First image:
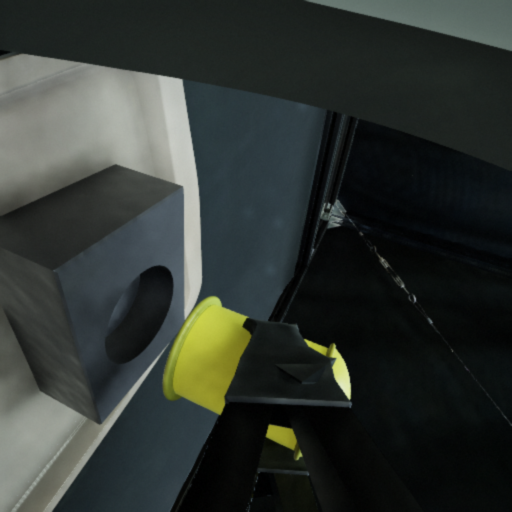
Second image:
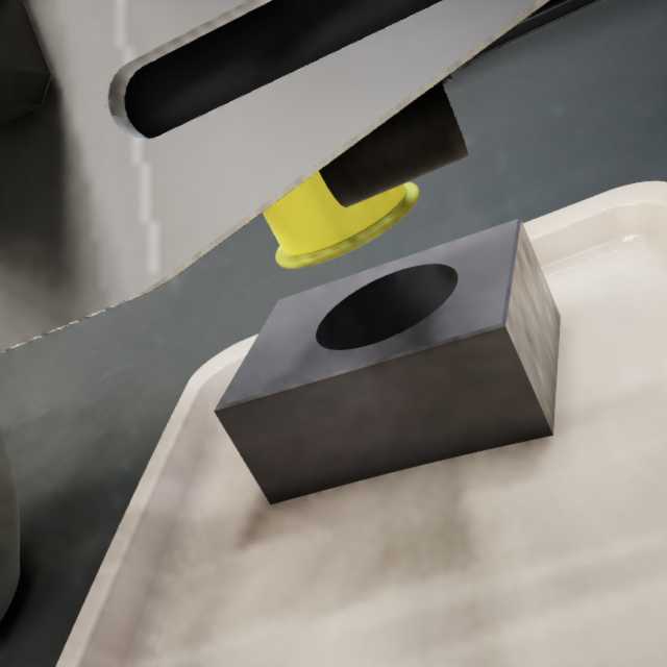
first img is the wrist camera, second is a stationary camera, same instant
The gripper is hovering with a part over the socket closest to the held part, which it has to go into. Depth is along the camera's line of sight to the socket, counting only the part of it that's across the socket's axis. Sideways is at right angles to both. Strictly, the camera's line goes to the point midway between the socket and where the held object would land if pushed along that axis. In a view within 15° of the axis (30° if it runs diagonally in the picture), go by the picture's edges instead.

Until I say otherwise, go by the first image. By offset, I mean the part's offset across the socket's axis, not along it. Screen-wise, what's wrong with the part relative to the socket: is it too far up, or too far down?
It's too far down on the screen.
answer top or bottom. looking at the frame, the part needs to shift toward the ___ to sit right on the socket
top
